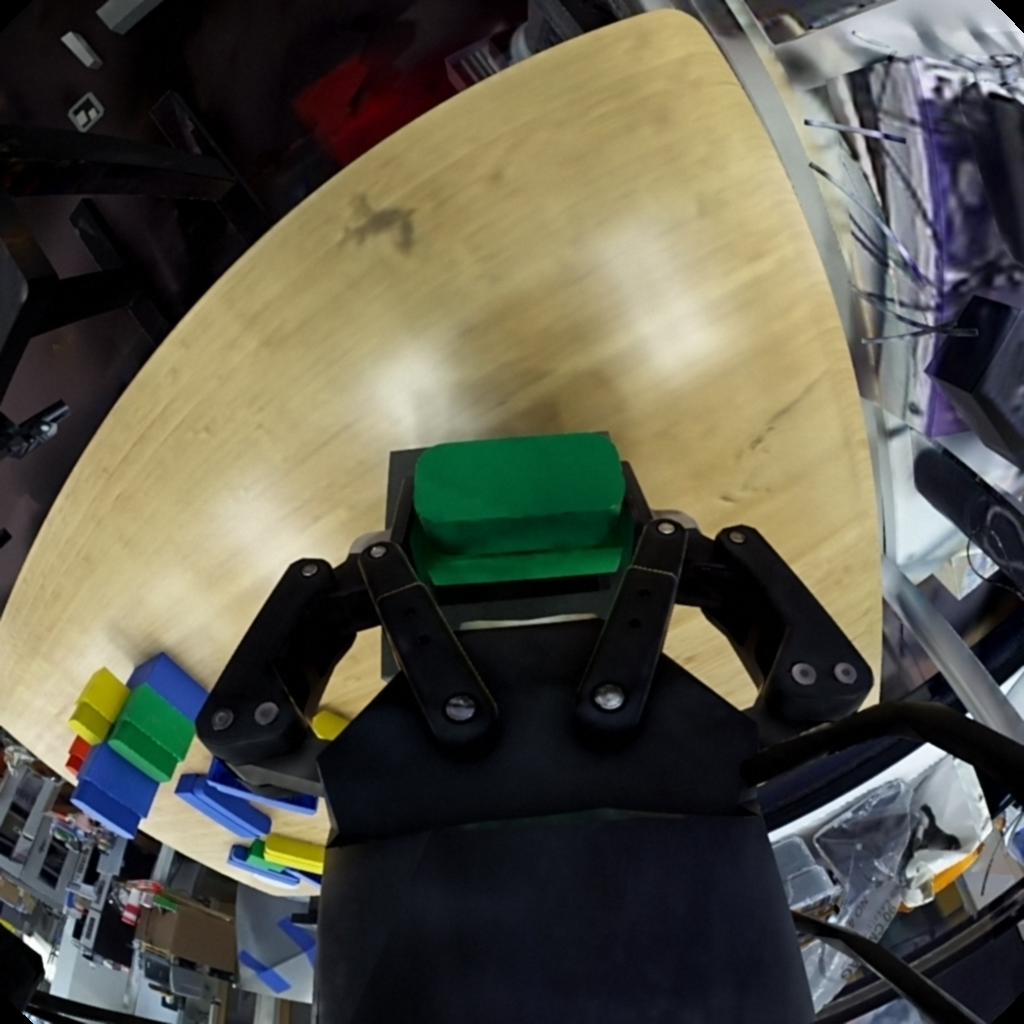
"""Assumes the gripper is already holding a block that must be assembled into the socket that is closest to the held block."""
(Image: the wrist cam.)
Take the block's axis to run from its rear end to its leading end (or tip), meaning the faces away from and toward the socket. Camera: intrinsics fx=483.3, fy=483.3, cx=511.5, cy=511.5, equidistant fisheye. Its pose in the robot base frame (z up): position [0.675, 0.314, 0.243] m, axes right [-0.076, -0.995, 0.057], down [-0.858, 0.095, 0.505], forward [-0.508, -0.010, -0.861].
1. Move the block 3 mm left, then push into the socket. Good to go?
Yes. It's already straight, so go ahead.
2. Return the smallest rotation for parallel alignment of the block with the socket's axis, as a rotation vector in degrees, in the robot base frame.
[0, 0, -1]
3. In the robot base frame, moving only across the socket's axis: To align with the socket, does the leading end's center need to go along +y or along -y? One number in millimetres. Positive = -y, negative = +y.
-3
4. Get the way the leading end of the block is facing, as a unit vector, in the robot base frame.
[-0.88, -0.01, -0.48]
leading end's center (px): (522, 538)
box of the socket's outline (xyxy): [426, 505, 611, 606]
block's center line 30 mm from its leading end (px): (519, 492)
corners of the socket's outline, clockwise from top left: (426, 521), (595, 505), (611, 589), (426, 606)
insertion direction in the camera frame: [0.04, 0.51, 0.86]
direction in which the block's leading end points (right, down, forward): [0.05, 0.51, 0.86]
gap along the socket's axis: 13 mm
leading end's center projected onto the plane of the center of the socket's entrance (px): (523, 555)
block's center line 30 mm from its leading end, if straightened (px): (520, 492)
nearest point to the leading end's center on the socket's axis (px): (513, 538)
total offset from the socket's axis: 3 mm
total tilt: 1°
